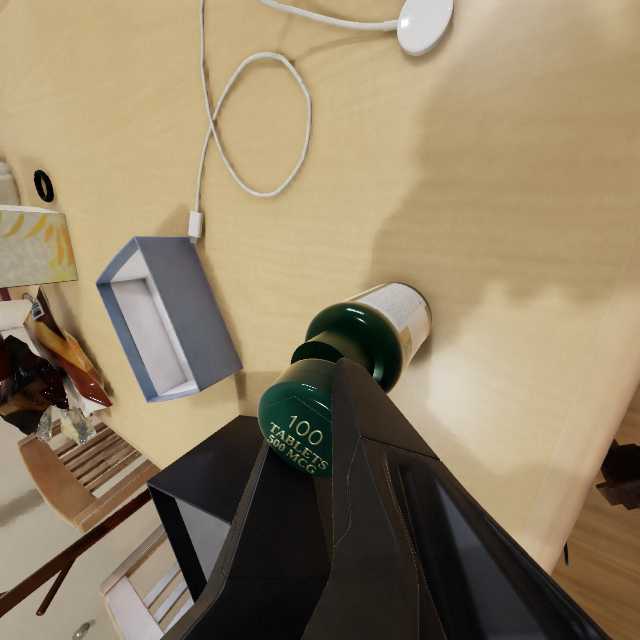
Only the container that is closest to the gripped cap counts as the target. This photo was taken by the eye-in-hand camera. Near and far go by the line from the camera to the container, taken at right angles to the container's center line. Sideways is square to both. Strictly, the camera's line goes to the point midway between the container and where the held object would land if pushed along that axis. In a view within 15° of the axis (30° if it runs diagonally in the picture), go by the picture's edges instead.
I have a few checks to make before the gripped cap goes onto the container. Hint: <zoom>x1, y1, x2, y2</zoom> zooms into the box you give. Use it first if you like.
<zoom>260, 300, 440, 480</zoom>
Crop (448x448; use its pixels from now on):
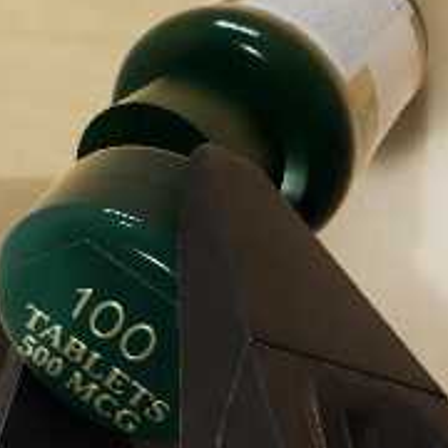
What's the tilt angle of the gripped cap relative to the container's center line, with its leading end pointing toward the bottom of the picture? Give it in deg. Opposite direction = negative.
-11
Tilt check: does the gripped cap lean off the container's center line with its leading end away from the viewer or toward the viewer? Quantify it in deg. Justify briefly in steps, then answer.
Leading end at (160, 254)
10 mm back along its center line: (134, 298)
If it were straight, that would be at (125, 288)
The difference has a component of 0.8 px toward the viewer
At about 4.75 px/mm, that's 0.8 / 4.75 = 0.2 mm
Its rear end leans asin(0.2 / 10) = 1° that way, so its leading end points away from the viewer
Final answer: away, 1°
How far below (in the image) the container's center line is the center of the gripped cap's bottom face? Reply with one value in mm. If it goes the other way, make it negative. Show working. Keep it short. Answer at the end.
Leading end at (160, 254), container at (151, 192)
Gap along the axis ≈ 4.2 mm
Pushed straight on, it lands at (173, 241)
Its miss has a component of 50.4 px toward the bottom of the picture
Scale that way ≈ 6.28 px/mm
Offset = 50.4 / 6.28 = 8.0 mm
Final answer: 8.0
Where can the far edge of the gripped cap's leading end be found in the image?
(96, 309)
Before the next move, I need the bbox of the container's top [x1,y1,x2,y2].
[75, 102, 240, 280]
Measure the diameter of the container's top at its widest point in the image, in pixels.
194 px
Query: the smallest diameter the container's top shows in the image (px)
144 px
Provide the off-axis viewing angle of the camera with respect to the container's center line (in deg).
42°
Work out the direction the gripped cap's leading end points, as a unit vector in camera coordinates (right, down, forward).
[0.38, -0.37, 0.85]
